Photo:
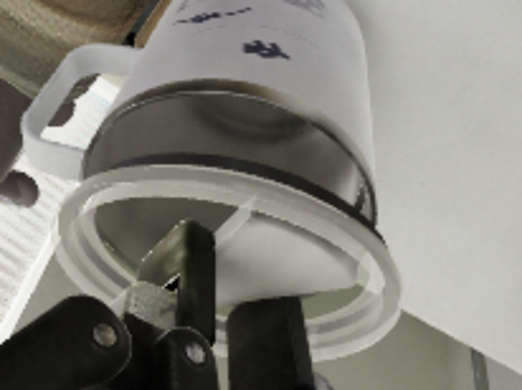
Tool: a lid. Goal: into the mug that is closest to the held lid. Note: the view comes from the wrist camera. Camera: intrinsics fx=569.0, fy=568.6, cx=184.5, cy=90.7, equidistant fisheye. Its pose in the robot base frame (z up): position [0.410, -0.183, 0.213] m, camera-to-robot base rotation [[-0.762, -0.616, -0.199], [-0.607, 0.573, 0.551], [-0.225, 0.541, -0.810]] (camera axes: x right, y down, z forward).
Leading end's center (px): (228, 258)
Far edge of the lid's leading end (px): (212, 319)
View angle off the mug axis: 47°
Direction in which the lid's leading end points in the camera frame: [0.27, -0.67, 0.69]
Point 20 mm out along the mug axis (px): (209, 271)
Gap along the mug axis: 18.6 mm
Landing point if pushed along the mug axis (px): (239, 209)
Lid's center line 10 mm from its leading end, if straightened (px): (221, 288)
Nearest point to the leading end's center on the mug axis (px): (210, 267)
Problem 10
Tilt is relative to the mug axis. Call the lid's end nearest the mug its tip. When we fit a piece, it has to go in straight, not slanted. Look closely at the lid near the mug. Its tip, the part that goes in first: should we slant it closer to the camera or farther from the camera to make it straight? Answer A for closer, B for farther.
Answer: B
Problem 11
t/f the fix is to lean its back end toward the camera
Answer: true
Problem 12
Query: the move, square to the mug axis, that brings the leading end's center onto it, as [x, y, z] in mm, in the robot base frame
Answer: [0.5, 6.7, 0.0]
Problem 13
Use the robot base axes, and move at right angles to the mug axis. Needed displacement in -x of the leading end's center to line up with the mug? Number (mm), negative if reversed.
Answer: -0.5
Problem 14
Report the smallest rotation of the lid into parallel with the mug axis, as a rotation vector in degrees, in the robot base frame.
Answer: [9, 4, 0]
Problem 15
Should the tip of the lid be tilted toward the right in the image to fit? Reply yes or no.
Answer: no
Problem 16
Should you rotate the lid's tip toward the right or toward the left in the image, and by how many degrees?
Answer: Toward the left, 2°
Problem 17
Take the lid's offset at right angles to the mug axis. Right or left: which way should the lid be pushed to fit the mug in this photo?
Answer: It should be pushed to the left.
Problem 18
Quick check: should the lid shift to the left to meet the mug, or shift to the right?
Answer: It should shift to the left.
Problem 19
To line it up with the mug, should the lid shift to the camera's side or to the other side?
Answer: the other side
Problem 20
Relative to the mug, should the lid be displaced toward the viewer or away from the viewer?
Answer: Away from the viewer
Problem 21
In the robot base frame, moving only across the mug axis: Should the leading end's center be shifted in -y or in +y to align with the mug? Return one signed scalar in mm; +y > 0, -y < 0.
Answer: +6.7
